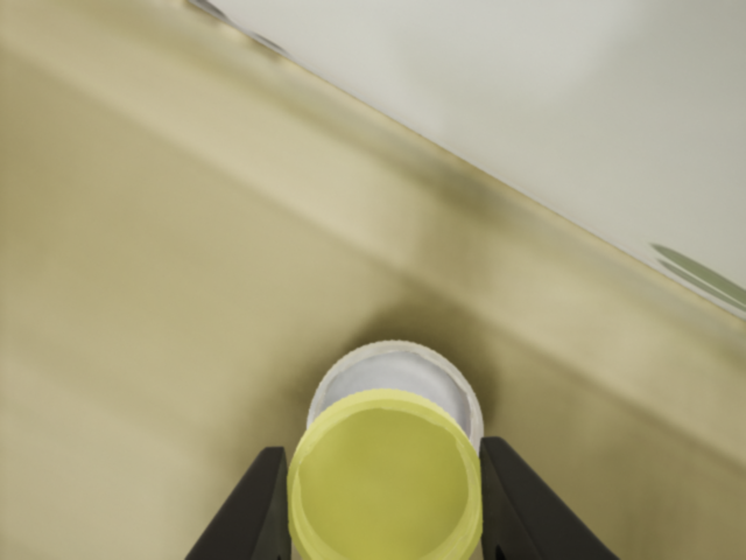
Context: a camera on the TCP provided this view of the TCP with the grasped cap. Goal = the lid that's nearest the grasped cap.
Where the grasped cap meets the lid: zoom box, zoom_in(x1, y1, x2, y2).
zoom_in(180, 120, 620, 560)
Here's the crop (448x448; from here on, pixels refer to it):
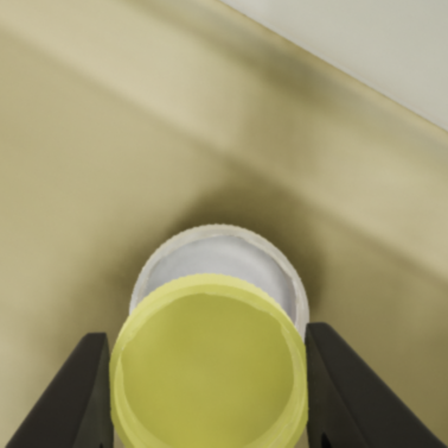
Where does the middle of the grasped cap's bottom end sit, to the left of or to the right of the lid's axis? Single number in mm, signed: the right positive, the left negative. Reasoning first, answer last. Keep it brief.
Leading end at (208, 365), lid at (219, 319)
Gap along the axis ≈ 47.8 mm
Pushed straight in, it lands at (200, 299)
Its miss has a component of 18.6 px to the left
Scale that way ≈ 4.54 px/mm
Offset = 18.6 / 4.54 = 4.1 mm
=> -4.1
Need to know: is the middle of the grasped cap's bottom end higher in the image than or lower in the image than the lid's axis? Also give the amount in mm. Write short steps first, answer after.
Leading end at (208, 365), lid at (219, 319)
Gap along the axis ≈ 47.8 mm
Pushed straight in, it lands at (200, 299)
Its miss has a component of 19.6 px toward the top of the picture
Scale that way ≈ 4.52 px/mm
Offset = 19.6 / 4.52 = 4.3 mm
=> higher, 4.3 mm
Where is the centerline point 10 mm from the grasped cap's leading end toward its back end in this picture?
(209, 386)
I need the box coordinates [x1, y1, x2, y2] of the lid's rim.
[133, 234, 304, 403]
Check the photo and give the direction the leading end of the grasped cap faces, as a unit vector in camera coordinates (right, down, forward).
[-0.01, -0.03, 1.00]
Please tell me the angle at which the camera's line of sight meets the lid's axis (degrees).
14 degrees
